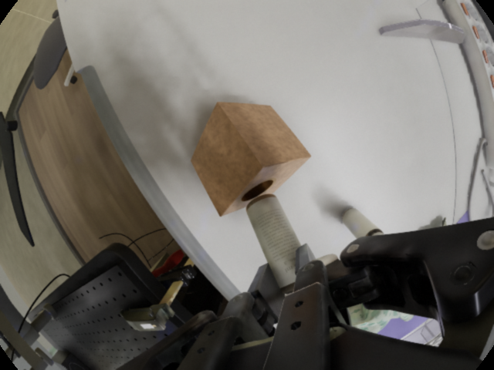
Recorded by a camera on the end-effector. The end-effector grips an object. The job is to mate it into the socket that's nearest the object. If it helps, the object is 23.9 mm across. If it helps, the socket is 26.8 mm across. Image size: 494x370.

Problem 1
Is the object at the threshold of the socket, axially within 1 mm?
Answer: No
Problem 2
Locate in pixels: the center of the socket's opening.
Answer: (257, 191)
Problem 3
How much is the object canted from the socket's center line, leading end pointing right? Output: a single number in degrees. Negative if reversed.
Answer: 6
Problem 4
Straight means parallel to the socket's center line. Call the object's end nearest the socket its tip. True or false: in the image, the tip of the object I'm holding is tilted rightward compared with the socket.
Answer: True
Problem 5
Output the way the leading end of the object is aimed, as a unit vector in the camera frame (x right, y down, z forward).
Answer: [-0.35, -0.78, 0.51]
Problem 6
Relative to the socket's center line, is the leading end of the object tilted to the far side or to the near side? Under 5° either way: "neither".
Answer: Far side
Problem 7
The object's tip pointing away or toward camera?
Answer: away
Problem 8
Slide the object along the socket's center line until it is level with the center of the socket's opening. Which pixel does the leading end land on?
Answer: (254, 192)
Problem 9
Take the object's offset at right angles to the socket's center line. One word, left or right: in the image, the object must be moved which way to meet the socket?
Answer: right
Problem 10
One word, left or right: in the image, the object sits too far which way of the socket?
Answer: left
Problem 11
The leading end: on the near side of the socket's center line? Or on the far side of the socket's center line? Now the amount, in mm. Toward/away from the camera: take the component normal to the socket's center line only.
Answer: Can't tell exactly from this view: somewhere between 10.0 mm to the near side and 2.0 mm to the far side. I'd look again from closer, or from another side.
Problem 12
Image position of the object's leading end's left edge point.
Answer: (245, 209)
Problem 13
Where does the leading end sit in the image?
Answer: (260, 202)
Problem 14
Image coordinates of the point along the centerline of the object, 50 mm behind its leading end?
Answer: (290, 268)
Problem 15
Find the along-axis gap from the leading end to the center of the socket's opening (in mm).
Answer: 8.5 mm
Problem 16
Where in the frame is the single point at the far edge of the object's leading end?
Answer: (263, 208)
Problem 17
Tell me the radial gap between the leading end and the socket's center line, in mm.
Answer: 2.5 mm
